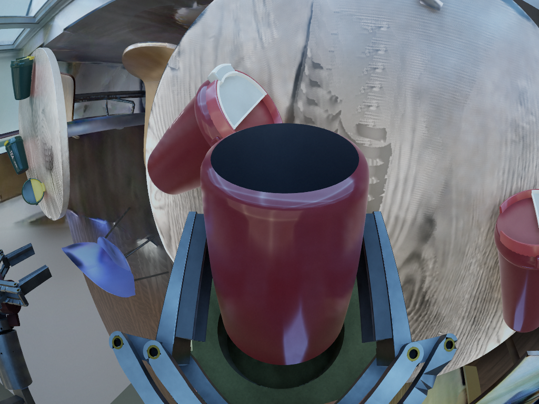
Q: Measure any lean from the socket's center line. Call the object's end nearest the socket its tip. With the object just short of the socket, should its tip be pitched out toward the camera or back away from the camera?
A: Back away from the camera
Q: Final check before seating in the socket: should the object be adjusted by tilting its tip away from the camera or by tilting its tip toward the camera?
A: It should be adjusted by tilting its tip 7.7° away from the camera.
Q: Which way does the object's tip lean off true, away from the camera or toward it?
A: Toward
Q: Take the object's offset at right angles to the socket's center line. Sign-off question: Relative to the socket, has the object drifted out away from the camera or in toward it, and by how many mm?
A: Out away from the camera, 12.4 mm
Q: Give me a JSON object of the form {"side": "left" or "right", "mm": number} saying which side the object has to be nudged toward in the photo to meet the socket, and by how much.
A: {"side": "left", "mm": 2.0}
